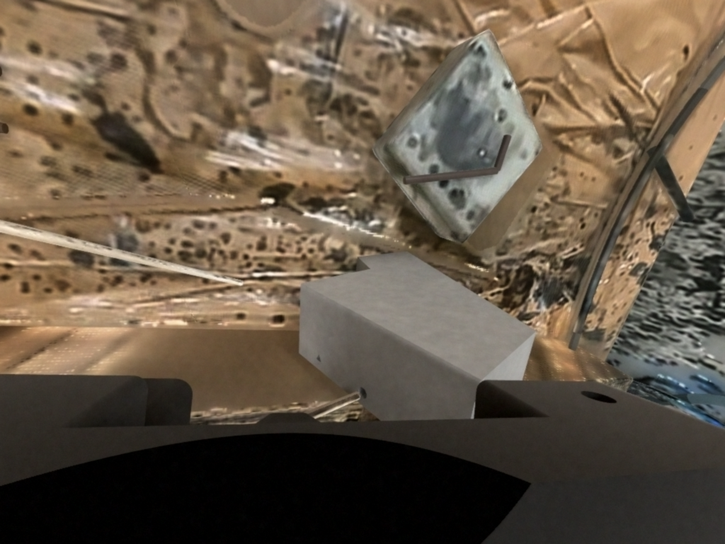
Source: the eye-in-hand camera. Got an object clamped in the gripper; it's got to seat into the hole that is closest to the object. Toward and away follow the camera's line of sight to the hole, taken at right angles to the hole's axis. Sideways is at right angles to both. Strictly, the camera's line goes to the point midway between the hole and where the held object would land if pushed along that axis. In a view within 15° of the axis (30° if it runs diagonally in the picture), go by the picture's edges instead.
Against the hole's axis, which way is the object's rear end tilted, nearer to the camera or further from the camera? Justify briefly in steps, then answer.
Leading end at (359, 394)
10 mm back along its center line: (338, 403)
If it were straight, that would be at (341, 405)
The difference has a component of 2.0 px further from the camera
At about 1.3 px/mm, that's 2.0 / 1.3 = 1.5 mm
Its rear end leans asin(1.5 / 10) = 9° that way, so its leading end points nearer to the camera
=> further

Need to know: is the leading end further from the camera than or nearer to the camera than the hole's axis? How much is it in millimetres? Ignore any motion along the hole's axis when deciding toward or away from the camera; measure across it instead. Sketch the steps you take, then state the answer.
Leading end at (359, 394), hole at (362, 393)
Gap along the axis ≈ 1.6 mm
Pushed straight in, it lands at (361, 393)
Its miss has a component of 0.7 px further from the camera
Scale that way ≈ 1.36 px/mm
Offset = 0.7 / 1.36 = 0.5 mm
=> further, 0.5 mm

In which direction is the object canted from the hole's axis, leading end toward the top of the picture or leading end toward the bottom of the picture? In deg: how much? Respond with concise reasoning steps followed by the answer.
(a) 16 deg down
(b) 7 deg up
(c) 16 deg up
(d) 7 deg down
Leading end at (359, 394)
10 mm back along its center line: (338, 403)
If it were straight, that would be at (341, 405)
The difference has a component of 3.1 px toward the top of the picture
At about 2.6 px/mm, that's 3.1 / 2.6 = 1.2 mm
Its rear end leans asin(1.2 / 10) = 7° that way, so its leading end points toward the bottom of the picture
=> d
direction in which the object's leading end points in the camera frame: [0.84, -0.14, 0.53]
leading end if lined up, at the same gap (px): (359, 394)
